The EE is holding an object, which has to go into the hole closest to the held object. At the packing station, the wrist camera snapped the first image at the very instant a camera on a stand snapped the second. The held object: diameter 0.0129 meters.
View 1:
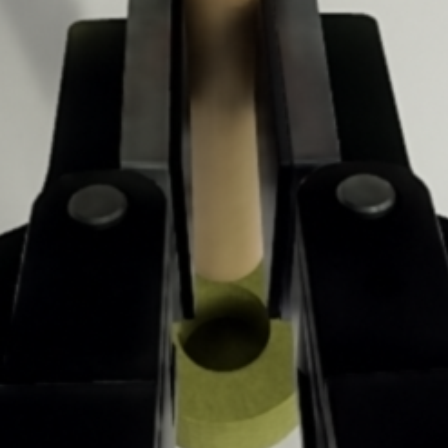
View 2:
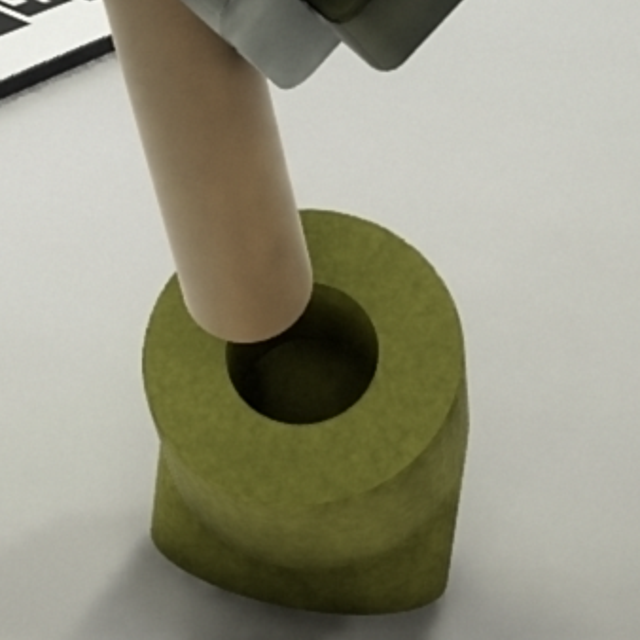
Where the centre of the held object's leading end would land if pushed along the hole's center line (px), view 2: (268, 373)
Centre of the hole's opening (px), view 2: (301, 352)

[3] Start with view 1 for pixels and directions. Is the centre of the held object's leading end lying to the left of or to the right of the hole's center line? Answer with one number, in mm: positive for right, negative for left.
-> 0.7
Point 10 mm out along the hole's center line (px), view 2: (294, 313)

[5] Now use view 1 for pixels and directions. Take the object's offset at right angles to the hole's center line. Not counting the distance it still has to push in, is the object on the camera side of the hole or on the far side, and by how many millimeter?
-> On the far side, 4.2 mm.
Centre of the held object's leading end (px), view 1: (223, 244)
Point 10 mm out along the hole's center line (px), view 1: (222, 303)
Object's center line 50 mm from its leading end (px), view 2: (181, 24)
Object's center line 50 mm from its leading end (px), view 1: (219, 62)
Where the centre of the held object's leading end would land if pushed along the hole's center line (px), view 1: (226, 303)

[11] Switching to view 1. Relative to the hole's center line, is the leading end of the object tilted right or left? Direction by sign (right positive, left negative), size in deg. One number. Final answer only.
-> -1
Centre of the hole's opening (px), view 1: (223, 326)
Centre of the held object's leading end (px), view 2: (247, 282)

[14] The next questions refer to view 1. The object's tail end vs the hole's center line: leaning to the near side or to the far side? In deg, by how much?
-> 0°
